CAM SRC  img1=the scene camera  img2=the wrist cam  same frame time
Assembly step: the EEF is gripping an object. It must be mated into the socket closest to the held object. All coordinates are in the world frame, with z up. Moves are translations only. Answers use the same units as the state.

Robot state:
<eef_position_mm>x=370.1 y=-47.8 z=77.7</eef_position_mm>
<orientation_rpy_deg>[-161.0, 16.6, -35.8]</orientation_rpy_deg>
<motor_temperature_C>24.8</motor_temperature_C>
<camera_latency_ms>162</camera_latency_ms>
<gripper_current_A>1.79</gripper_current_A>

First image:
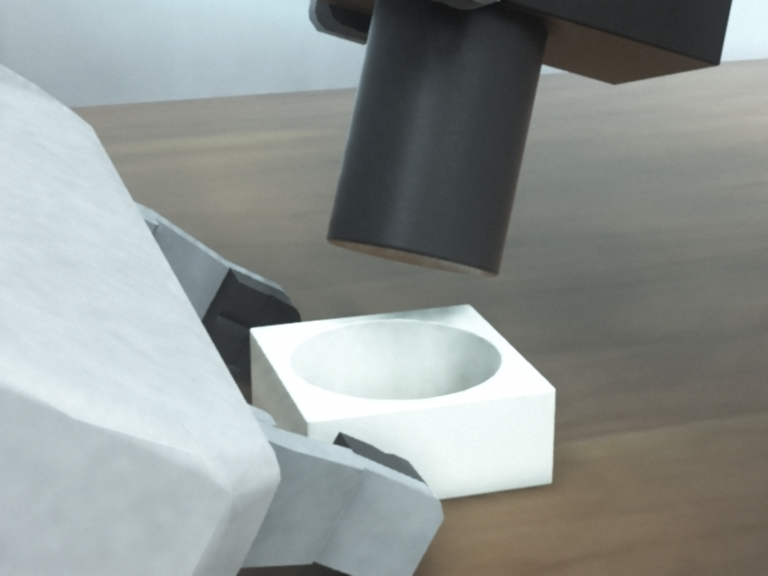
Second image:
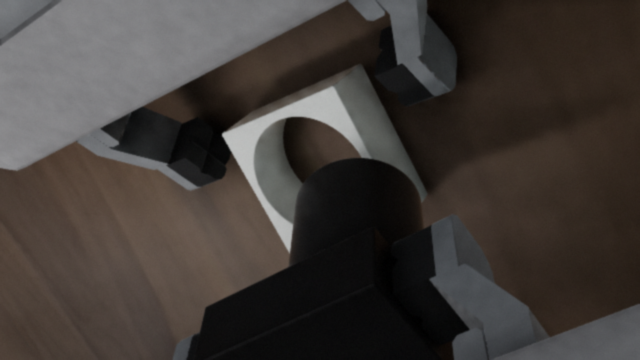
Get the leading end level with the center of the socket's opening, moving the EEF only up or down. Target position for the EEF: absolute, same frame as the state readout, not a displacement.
x=370.1 y=-47.8 z=65.1
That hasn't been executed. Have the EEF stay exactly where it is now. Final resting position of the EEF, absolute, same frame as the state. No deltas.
x=370.1 y=-47.8 z=77.7
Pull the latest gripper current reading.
1.79 A
